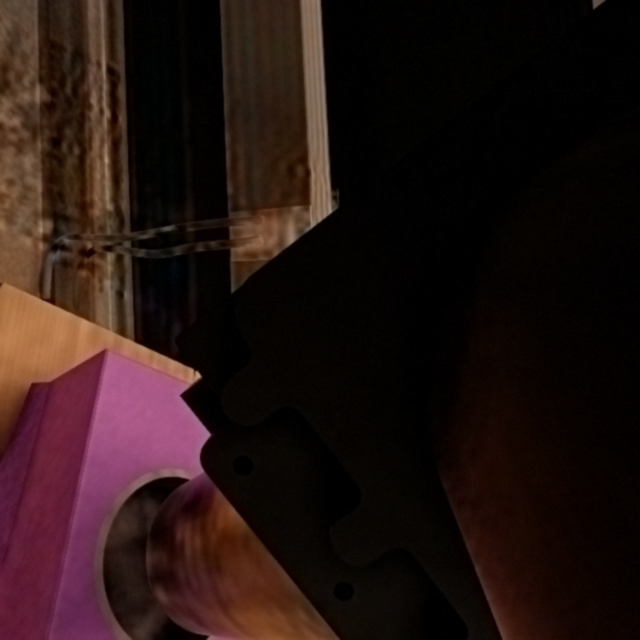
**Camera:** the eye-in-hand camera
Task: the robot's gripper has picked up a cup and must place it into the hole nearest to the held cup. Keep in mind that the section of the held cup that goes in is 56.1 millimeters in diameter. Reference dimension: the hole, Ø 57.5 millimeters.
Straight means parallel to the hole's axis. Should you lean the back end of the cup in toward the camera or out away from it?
away
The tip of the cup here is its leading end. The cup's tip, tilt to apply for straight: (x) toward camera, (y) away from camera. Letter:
x
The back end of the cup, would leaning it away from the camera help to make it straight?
Yes
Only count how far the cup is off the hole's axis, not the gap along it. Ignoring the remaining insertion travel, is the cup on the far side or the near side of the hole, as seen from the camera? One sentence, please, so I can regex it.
It is on the far side.
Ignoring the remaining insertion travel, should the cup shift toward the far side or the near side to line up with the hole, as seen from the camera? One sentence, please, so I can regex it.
It should shift toward the near side.
